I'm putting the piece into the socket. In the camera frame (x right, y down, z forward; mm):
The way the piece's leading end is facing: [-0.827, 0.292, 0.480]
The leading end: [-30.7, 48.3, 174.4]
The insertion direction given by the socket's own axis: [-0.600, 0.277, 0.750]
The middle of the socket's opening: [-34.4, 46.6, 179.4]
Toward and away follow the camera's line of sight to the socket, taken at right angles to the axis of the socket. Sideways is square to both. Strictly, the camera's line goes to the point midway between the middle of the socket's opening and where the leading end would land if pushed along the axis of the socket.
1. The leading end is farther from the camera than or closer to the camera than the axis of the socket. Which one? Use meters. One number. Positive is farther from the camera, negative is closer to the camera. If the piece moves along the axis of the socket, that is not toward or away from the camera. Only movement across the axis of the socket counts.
-0.0001
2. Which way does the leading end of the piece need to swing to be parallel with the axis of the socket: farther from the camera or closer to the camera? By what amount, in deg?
20° farther
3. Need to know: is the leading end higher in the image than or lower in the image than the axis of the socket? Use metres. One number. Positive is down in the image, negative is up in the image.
0.0034
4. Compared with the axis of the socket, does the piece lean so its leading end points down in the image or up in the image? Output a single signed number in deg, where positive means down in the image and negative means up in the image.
2
